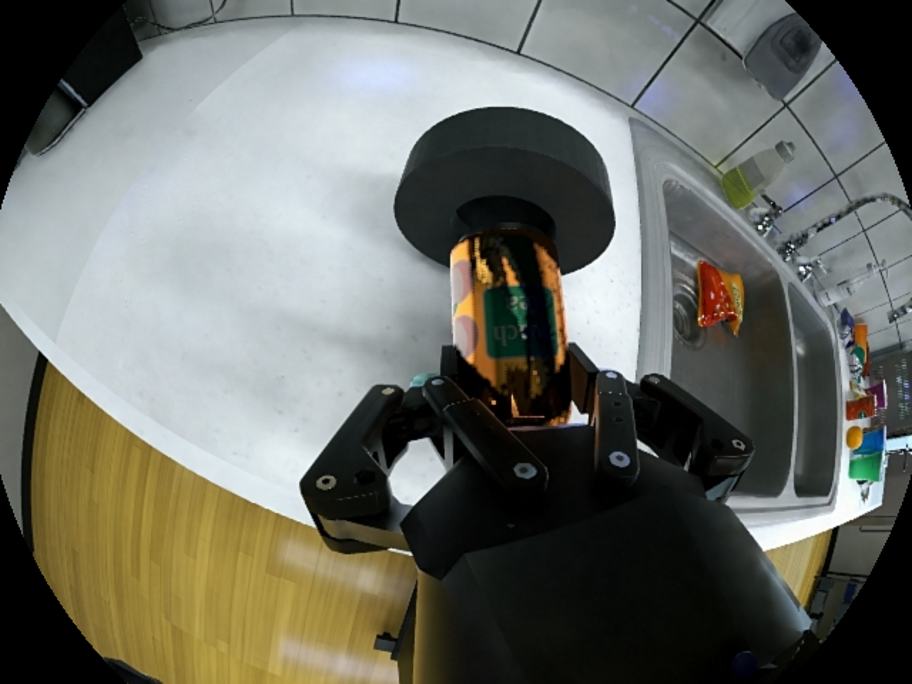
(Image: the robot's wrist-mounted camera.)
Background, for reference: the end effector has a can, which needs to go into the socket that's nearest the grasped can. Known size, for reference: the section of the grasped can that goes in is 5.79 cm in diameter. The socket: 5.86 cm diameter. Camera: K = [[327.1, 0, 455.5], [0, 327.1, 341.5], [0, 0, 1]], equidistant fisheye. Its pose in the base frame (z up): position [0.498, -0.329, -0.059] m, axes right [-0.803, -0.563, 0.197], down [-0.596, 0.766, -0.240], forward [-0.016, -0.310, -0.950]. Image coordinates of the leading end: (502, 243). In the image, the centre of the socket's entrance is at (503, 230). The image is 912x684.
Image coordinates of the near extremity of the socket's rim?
(506, 195)
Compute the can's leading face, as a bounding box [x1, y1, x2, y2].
[457, 220, 547, 260]
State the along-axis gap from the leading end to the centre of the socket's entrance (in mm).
6.4 mm
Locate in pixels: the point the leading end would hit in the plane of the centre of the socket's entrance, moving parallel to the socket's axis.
(503, 233)
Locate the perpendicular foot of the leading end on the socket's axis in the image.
(502, 240)
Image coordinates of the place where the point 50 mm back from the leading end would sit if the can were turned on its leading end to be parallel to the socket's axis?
(493, 328)
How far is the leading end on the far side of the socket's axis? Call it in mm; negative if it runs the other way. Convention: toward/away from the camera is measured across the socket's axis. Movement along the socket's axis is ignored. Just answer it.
2.7
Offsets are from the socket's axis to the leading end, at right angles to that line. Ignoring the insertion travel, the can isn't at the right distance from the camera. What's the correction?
Bring it closer to the camera.
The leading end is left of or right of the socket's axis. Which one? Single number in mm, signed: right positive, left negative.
0.2
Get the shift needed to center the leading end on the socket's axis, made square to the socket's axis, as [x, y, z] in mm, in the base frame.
[0.9, 0.4, 2.5]
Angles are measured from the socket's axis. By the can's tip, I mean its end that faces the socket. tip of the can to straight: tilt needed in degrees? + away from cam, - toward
+8°
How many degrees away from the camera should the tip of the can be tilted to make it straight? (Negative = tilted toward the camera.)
8°
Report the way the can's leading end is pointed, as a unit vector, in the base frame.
[0.61, -0.78, 0.08]
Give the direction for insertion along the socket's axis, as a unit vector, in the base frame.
[0.45, -0.89, 0.00]
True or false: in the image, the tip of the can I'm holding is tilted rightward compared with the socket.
False
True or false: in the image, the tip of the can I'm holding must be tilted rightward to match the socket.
True
